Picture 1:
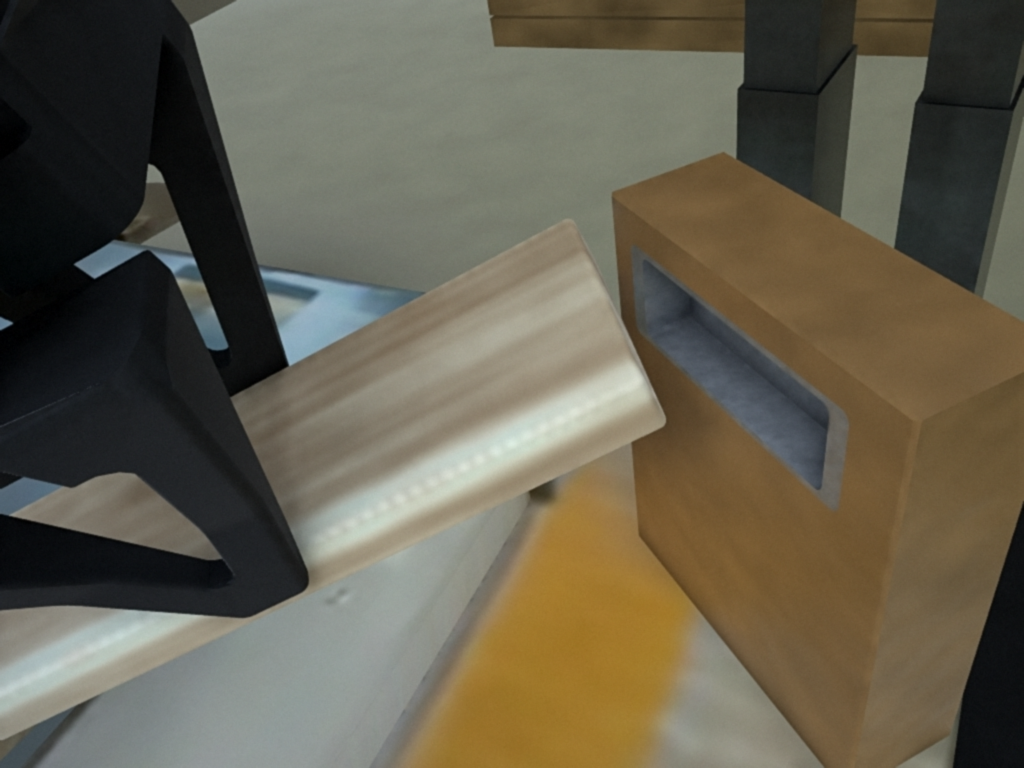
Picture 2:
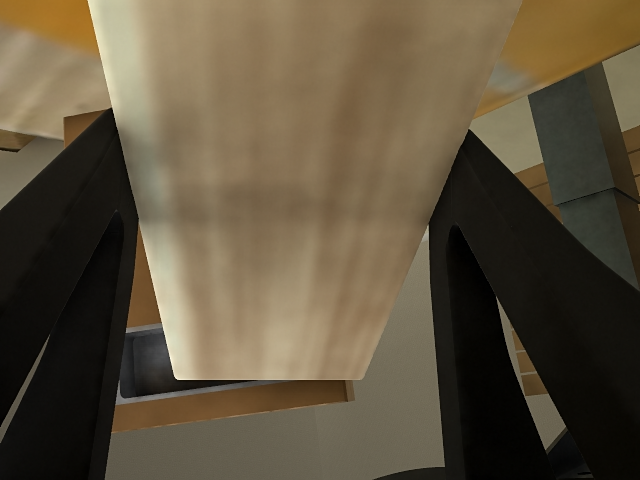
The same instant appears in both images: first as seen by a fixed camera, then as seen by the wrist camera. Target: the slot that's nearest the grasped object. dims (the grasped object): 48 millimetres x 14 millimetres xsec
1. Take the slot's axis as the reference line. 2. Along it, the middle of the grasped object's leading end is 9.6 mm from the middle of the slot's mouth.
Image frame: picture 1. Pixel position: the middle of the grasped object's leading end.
(616, 312)
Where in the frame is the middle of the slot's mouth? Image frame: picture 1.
(723, 364)
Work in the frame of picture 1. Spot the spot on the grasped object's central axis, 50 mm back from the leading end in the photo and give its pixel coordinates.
(385, 429)
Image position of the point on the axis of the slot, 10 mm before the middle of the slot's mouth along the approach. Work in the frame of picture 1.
(674, 386)
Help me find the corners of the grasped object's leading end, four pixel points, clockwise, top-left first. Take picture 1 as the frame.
(570, 213), (596, 260), (670, 427), (643, 380)
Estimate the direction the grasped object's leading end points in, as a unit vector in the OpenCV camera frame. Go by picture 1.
[0.88, -0.44, -0.18]
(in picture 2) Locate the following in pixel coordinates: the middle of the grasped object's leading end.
(270, 356)
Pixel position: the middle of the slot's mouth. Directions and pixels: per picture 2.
(207, 353)
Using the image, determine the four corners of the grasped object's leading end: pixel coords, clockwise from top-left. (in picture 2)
(178, 330), (359, 332), (364, 381), (173, 381)
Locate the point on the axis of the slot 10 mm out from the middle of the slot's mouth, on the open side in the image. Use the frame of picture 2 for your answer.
(196, 351)
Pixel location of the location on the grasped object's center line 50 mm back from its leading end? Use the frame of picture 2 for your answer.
(280, 248)
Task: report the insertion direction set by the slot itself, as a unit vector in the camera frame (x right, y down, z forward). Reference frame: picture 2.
[0.13, 0.24, 0.96]
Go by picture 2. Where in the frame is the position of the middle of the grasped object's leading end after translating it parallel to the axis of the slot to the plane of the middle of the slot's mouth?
(278, 358)
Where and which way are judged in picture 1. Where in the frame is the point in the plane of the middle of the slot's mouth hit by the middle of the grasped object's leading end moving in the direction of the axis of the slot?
(661, 294)
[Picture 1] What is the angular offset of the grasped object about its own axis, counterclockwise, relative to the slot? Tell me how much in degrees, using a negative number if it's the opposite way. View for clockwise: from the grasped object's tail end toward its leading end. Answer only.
-5
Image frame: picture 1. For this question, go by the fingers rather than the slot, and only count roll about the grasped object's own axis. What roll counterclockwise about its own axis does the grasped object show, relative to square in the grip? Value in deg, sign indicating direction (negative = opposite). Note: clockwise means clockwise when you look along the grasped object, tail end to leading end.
1
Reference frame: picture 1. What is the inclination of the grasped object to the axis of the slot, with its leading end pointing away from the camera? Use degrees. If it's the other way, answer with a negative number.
-25
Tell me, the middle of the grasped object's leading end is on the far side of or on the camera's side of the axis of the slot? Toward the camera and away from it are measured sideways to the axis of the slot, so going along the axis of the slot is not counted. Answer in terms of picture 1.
far side
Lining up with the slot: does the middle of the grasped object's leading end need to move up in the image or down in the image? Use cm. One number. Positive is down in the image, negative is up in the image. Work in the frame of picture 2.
-0.14
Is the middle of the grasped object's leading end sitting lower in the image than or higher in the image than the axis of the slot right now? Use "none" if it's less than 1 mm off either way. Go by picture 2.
lower
